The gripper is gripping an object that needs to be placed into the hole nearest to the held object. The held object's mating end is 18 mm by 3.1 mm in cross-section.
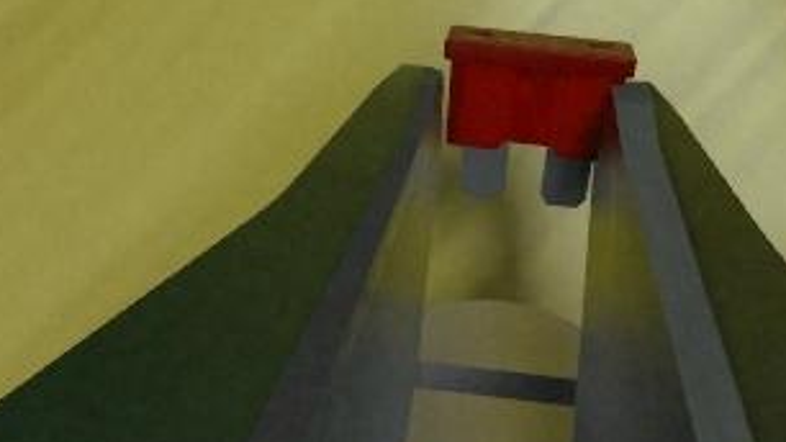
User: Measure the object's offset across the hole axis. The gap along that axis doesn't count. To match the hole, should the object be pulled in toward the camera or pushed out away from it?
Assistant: Pulled in
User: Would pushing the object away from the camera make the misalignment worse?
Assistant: Yes
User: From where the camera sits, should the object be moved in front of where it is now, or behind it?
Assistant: in front
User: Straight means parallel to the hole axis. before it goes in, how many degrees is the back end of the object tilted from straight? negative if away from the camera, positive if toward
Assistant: +5°
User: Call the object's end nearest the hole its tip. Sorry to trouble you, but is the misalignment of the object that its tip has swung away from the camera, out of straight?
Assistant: Yes
